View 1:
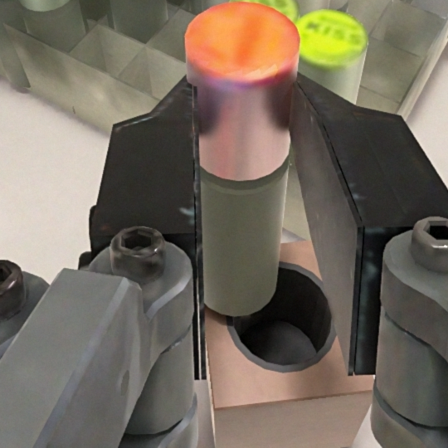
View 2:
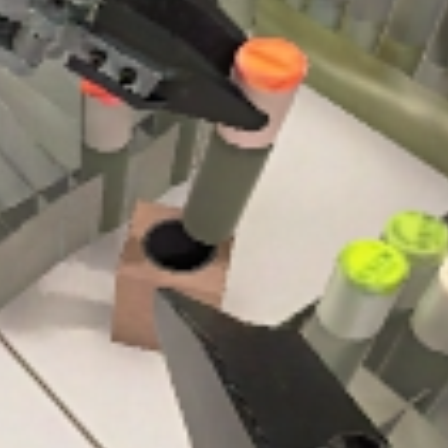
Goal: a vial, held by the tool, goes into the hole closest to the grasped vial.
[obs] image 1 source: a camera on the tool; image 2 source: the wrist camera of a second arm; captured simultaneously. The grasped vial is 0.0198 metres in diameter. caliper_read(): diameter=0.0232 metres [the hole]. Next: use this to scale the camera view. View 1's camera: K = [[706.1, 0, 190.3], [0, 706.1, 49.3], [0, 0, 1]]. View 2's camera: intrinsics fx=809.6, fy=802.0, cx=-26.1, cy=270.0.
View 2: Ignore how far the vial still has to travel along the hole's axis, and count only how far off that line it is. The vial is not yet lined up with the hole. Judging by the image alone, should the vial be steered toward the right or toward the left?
Toward the left
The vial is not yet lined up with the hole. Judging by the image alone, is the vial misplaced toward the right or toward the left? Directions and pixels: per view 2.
Toward the right
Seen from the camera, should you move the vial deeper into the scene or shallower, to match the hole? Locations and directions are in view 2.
Shallower
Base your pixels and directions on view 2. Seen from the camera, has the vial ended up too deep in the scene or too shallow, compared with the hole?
Too deep
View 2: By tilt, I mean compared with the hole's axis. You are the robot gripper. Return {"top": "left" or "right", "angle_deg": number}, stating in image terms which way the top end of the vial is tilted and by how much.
{"top": "right", "angle_deg": 6.2}
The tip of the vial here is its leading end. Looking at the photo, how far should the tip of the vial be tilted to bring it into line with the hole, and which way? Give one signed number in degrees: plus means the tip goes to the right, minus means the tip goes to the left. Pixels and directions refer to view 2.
6.2°
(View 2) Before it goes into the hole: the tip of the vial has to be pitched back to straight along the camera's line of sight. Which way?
Toward the lens
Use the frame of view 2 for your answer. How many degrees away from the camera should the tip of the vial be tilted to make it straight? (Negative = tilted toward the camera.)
-1.8°
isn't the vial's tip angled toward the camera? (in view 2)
no
